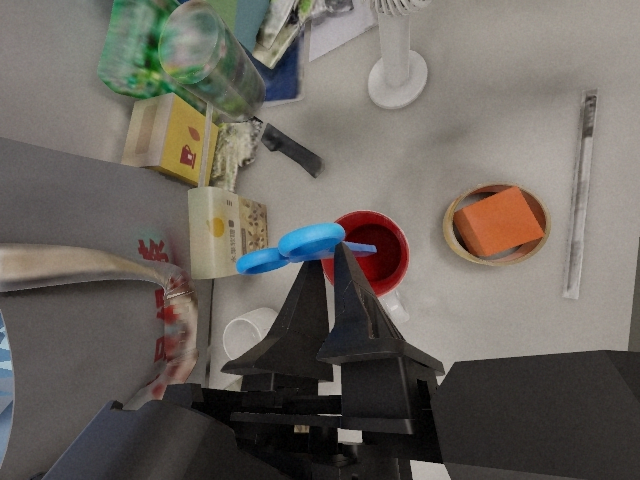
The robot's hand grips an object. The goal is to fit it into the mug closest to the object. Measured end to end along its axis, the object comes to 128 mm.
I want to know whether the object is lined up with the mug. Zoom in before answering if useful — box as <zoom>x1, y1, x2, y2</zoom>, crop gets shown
<zoom>260, 150, 460, 350</zoom>
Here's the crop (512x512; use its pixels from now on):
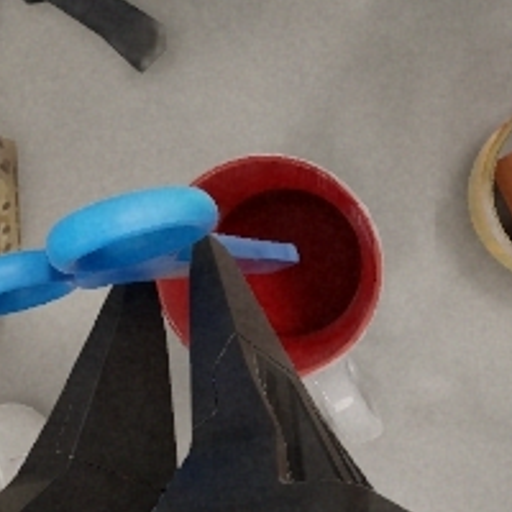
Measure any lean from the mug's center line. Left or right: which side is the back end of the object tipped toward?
Left
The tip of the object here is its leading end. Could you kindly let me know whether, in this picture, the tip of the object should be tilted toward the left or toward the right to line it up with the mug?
The tip should be tilted toward the left.
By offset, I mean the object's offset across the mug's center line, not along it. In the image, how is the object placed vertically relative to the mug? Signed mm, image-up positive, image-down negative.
+3 mm
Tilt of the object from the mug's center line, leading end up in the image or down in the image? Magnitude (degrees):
1° down
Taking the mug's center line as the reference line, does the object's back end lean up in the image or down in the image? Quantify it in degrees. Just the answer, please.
1° up
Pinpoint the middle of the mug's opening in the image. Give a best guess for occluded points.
[261, 268]
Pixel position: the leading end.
[285, 259]
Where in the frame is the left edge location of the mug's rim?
[158, 267]
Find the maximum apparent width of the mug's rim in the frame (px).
219
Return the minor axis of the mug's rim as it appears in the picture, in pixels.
214
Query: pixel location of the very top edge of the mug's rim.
[260, 160]
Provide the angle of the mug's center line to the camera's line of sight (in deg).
8
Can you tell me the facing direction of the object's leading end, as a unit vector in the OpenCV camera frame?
[0.57, 0.05, 0.82]
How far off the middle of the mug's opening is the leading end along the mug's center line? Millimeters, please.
Unclear when looking along the axis: probably 0 to 20 mm. A side view would help.
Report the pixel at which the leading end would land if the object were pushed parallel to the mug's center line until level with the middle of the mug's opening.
[285, 259]
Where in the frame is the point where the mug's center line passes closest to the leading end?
[261, 268]
